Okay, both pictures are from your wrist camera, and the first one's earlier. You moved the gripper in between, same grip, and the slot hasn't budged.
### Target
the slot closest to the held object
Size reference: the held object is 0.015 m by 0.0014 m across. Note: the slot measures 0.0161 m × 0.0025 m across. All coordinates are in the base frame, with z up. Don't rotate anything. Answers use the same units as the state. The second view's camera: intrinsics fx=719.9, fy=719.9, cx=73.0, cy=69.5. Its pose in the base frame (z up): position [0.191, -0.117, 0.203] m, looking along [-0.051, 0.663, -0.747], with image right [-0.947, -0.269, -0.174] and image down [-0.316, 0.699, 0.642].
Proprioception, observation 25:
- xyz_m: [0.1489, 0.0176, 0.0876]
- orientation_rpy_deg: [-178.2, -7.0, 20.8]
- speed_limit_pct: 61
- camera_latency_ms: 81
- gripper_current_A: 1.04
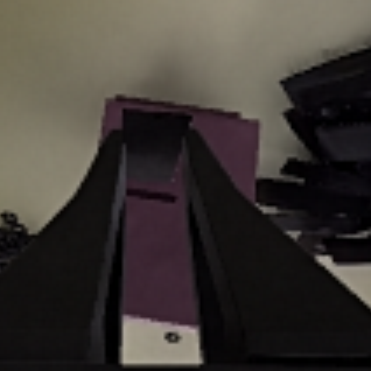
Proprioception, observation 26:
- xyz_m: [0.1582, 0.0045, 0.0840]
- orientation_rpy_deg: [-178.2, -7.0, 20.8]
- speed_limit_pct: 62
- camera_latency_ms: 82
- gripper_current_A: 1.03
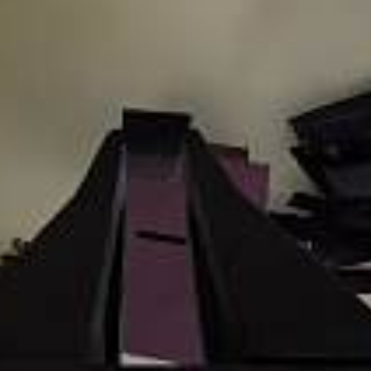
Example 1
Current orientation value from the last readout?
[-178.2, -7.0, 20.8]
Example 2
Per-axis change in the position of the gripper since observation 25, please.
[0.0093, -0.0131, -0.0036]
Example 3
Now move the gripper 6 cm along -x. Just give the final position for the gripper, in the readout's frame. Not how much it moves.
[0.0982, 0.0045, 0.0840]
